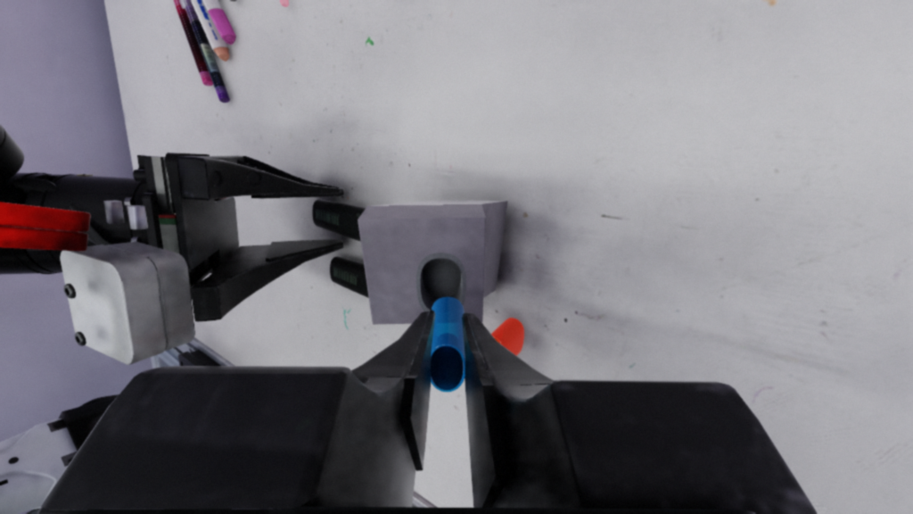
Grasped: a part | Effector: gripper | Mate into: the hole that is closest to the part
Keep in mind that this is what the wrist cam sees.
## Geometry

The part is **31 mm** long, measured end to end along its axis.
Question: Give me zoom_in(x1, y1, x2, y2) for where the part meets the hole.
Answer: zoom_in(350, 210, 550, 410)
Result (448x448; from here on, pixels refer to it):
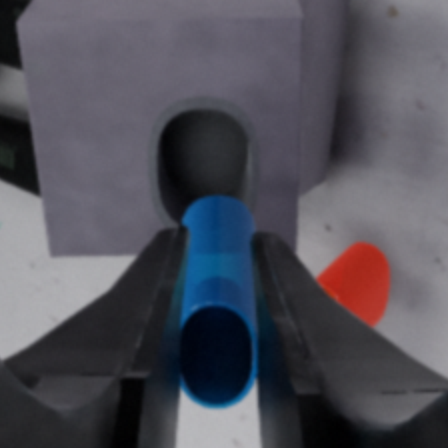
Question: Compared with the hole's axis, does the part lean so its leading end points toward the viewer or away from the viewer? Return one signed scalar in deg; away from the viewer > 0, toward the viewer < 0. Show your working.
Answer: Leading end at (218, 247)
30 mm back along its center line: (215, 354)
If it were straight, that would be at (218, 349)
The difference has a component of 5.0 px away from the viewer
At about 4.3 px/mm, that's 5.0 / 4.3 = 1.2 mm
Its tail end leans asin(1.2 / 30) = 2° that way, so its leading end points toward the viewer
Answer: -2
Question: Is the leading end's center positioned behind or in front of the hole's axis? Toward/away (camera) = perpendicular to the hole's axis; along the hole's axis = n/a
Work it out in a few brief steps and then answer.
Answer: Leading end at (218, 247), hole at (204, 172)
Gap along the axis ≈ 21.8 mm
Pushed straight in, it lands at (218, 192)
Its miss has a component of 20.5 px away from the viewer
Scale that way ≈ 3.63 px/mm
Offset = 20.5 / 3.63 = 5.6 mm
Answer: behind
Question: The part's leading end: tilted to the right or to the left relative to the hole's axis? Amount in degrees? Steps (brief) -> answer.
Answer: Leading end at (218, 247)
30 mm back along its center line: (215, 354)
If it were straight, that would be at (218, 349)
The difference has a component of 2.8 px to the left
At about 5.66 px/mm, that's 2.8 / 5.66 = 0.5 mm
Its tail end leans asin(0.5 / 30) = 1° that way, so its leading end points to the right
Answer: right, 1 deg
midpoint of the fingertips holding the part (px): (217, 225)
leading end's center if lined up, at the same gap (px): (202, 225)
